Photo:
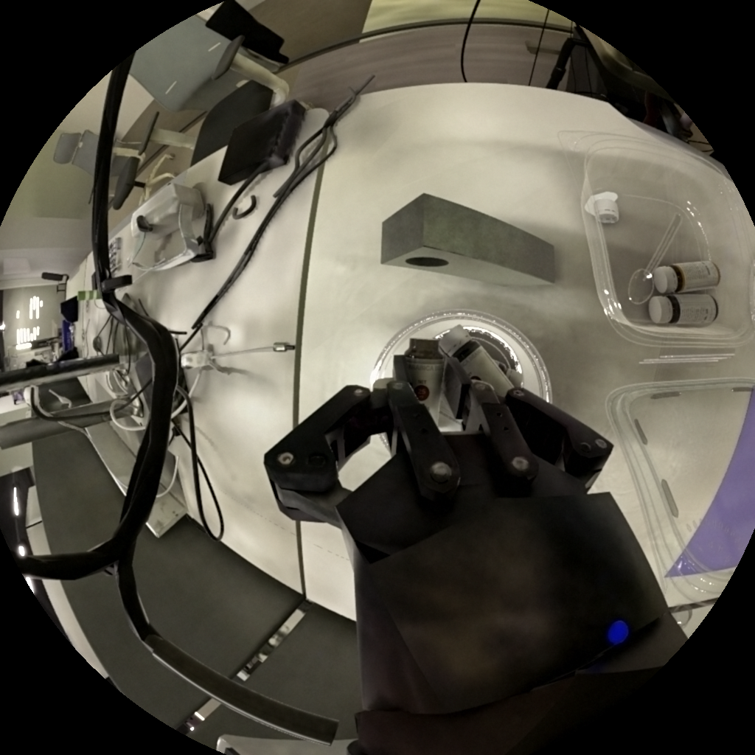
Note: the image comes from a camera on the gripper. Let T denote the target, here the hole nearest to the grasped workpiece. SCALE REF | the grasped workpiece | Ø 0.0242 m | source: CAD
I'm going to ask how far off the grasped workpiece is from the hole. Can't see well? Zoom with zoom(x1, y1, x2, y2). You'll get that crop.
zoom(330, 240, 530, 440)
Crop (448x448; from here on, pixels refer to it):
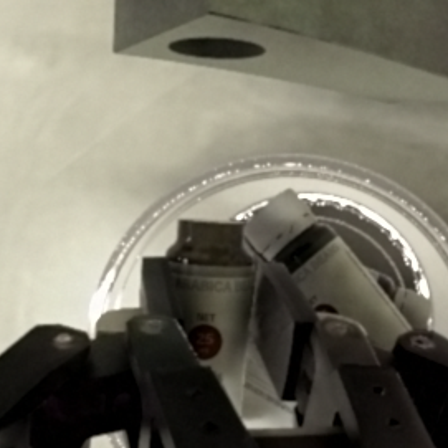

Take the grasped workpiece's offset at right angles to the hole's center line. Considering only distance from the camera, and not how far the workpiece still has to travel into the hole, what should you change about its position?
Move it closer to the camera

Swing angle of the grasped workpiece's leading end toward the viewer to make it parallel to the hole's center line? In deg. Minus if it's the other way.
0
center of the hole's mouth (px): (216, 48)
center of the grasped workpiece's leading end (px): (211, 220)
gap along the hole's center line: 45 mm
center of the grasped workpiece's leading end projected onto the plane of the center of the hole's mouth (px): (218, 54)
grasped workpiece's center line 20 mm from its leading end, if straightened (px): (207, 294)
